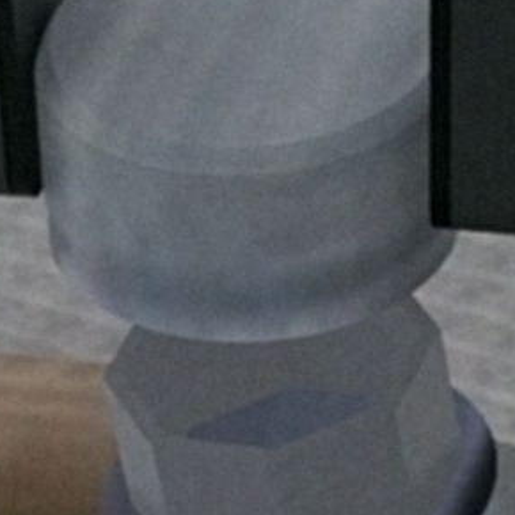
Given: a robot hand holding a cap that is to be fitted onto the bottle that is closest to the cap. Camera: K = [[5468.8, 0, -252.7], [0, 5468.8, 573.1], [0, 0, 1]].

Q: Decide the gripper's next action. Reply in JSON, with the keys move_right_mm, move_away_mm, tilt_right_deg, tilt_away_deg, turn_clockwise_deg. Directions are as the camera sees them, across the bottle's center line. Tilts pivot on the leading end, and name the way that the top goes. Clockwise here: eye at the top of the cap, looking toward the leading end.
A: {"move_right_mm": -0.7, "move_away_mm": -2.5, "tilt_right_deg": -7, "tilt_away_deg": -1, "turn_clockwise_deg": 0}
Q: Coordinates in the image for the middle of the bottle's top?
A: [270, 352]
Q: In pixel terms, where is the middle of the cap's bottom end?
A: [253, 217]
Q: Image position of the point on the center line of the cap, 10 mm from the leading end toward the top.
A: [248, 108]
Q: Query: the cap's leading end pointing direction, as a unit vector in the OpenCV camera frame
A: [0.10, 0.77, 0.63]
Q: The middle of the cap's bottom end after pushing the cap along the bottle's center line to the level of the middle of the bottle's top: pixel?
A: [276, 331]
